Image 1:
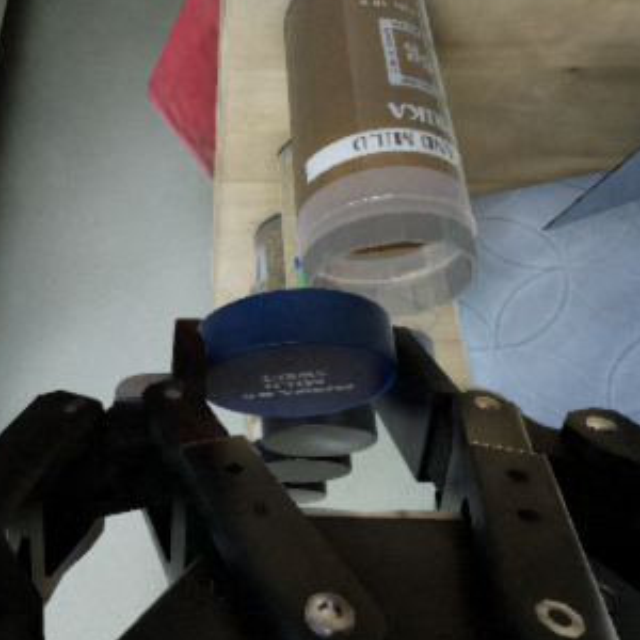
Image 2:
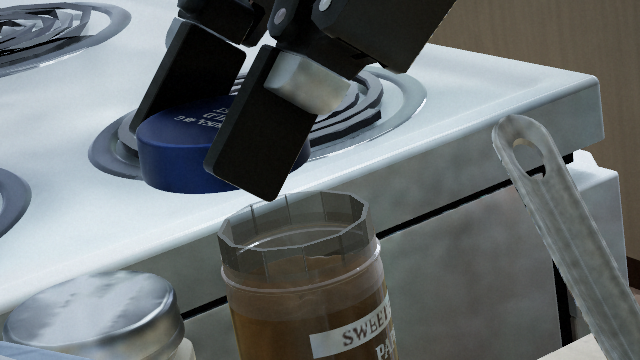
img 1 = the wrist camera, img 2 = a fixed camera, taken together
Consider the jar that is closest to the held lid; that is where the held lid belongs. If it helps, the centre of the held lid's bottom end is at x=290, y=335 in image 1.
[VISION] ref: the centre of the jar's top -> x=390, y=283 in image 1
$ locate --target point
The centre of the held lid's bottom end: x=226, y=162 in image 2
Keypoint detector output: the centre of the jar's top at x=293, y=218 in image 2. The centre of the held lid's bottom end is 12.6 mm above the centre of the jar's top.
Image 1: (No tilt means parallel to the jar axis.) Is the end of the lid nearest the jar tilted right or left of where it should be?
left
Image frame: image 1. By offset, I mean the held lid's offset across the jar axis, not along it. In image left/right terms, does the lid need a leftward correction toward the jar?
No
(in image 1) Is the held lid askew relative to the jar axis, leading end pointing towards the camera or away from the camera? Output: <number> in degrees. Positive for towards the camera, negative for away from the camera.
-1
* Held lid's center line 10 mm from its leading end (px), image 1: x=294, y=372
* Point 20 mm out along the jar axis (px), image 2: x=280, y=150
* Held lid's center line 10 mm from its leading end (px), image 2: x=221, y=129
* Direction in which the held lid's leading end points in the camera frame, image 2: [0.12, 0.93, 0.34]
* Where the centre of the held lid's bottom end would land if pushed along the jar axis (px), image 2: x=234, y=203
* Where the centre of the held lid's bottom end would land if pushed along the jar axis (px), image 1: x=287, y=291
